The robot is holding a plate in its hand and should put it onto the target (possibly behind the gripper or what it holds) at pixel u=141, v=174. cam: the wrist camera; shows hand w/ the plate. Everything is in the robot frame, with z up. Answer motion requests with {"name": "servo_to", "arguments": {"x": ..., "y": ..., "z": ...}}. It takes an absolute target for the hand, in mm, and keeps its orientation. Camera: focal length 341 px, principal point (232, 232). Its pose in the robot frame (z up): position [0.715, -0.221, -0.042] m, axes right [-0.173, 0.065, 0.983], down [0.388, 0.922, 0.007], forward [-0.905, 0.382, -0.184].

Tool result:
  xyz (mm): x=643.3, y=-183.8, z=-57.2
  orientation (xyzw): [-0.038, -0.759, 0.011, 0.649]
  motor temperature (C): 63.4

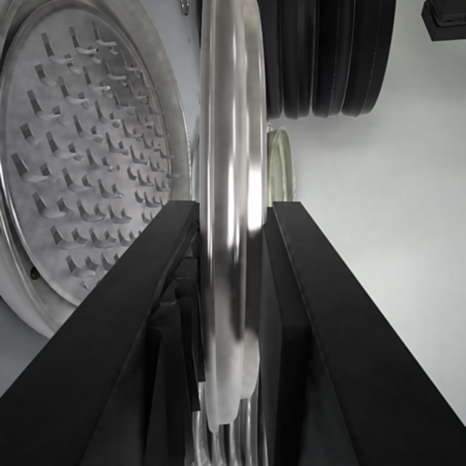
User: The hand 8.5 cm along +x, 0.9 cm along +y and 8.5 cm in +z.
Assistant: {"name": "servo_to", "arguments": {"x": 728.3, "y": -174.8, "z": 27.8}}
